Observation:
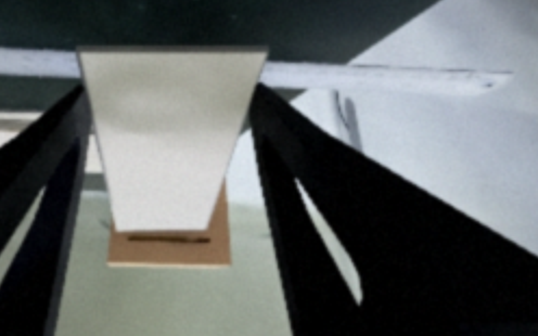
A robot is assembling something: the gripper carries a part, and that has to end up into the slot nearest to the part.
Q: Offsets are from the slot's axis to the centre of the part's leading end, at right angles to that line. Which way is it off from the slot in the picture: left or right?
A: Left

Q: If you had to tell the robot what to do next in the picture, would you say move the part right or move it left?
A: I'd say move it right.

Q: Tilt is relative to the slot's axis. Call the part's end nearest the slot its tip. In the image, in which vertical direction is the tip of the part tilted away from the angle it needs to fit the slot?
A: Down

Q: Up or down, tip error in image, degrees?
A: Down 9°

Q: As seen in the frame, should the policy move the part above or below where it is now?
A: Below

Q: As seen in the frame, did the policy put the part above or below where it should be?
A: Above

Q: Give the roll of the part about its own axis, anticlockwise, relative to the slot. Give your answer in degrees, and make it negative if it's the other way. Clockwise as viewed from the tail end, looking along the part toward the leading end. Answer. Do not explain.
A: 1

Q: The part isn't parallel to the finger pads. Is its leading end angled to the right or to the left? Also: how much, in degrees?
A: Left, 2°

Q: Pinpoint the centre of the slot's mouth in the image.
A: (169, 239)

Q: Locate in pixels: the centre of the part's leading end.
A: (161, 228)

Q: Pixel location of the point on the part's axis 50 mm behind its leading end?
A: (163, 198)

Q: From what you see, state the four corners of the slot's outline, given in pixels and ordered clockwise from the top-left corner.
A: (128, 235), (209, 237), (209, 242), (128, 240)

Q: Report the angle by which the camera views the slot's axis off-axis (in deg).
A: 7°

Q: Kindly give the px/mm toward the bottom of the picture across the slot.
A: 1.9

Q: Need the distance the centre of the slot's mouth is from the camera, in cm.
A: 27.5 cm

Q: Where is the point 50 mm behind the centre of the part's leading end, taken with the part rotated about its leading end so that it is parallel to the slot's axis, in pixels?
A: (170, 216)

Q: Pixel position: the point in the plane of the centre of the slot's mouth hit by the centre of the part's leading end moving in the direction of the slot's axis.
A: (158, 234)
